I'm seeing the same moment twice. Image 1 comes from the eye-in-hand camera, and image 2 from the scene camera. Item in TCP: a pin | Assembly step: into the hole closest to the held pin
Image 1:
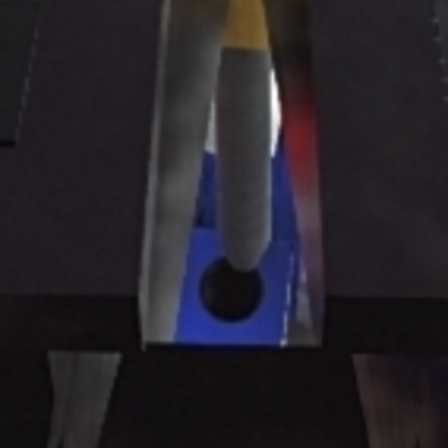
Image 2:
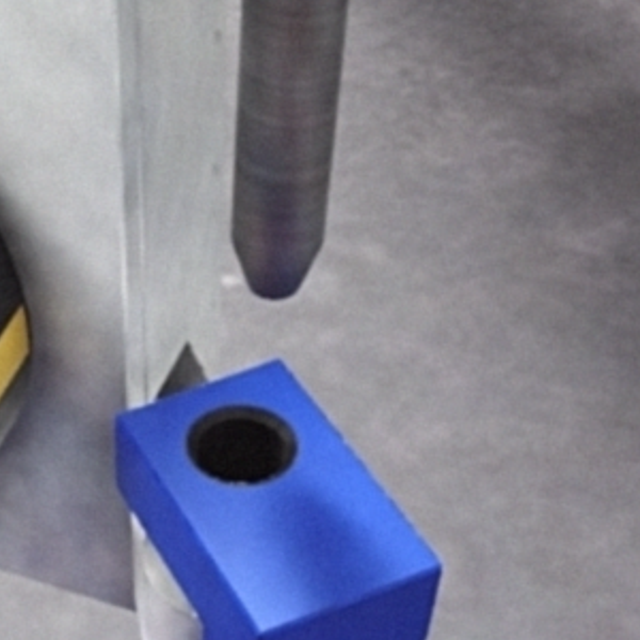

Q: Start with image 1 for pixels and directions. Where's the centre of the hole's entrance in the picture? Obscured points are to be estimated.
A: (231, 288)

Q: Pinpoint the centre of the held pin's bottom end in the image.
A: (243, 256)

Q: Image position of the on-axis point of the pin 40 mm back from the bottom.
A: (243, 60)

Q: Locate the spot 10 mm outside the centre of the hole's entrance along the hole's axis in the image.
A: (230, 248)

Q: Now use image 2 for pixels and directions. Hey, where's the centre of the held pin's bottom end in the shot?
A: (273, 284)

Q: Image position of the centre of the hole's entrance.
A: (241, 445)

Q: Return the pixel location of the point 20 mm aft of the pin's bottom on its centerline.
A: (290, 64)

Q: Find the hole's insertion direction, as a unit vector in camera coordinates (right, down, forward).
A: [0.09, 0.66, 0.75]

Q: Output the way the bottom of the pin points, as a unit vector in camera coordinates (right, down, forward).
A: [0.09, 0.66, 0.75]

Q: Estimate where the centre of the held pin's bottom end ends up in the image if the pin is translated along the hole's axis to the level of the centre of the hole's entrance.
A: (263, 413)

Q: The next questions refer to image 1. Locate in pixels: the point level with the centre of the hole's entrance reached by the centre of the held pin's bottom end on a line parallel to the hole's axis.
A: (244, 316)

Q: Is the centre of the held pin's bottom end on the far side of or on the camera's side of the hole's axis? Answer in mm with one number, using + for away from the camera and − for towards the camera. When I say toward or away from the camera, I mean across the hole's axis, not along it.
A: -3.7

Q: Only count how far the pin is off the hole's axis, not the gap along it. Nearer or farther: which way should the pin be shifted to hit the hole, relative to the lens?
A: Farther

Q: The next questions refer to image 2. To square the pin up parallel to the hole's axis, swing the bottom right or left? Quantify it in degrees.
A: 0°

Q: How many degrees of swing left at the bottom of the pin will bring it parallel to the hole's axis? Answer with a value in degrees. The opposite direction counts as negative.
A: 0
